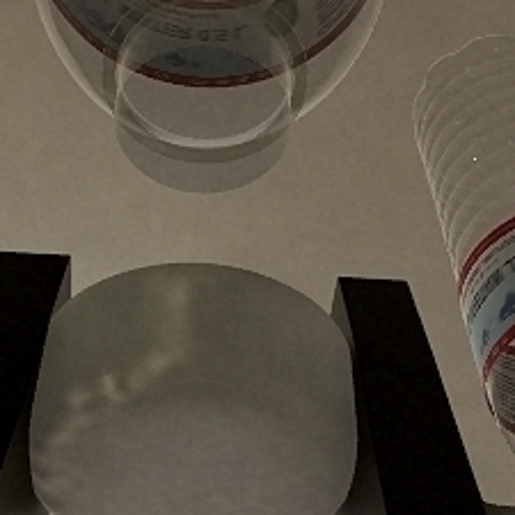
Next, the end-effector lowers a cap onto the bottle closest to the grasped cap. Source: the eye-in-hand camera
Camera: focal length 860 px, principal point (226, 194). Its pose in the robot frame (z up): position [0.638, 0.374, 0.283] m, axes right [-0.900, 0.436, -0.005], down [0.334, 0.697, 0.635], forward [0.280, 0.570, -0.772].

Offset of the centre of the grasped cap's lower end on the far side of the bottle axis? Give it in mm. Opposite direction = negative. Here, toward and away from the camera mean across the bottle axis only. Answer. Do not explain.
0.5
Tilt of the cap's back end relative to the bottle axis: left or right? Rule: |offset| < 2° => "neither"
neither
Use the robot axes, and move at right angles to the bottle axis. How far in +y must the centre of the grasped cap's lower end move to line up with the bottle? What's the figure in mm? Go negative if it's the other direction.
-0.6
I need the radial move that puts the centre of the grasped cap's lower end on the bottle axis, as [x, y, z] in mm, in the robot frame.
[0.0, -0.6, 0.0]
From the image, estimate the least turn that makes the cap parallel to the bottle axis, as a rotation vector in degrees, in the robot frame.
[0, -1, 0]
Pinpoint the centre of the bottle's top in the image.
(202, 124)
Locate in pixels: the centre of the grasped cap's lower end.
(195, 371)
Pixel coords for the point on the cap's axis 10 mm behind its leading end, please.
(189, 467)
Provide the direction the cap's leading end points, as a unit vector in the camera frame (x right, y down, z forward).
[0.02, -0.63, 0.77]
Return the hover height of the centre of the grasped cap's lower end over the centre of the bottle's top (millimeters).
38.5 mm
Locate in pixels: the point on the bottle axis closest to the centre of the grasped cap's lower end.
(191, 367)
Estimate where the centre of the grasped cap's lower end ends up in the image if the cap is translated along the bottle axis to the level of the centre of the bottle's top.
(205, 128)
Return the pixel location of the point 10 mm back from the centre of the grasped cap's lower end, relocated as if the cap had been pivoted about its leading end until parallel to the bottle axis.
(191, 467)
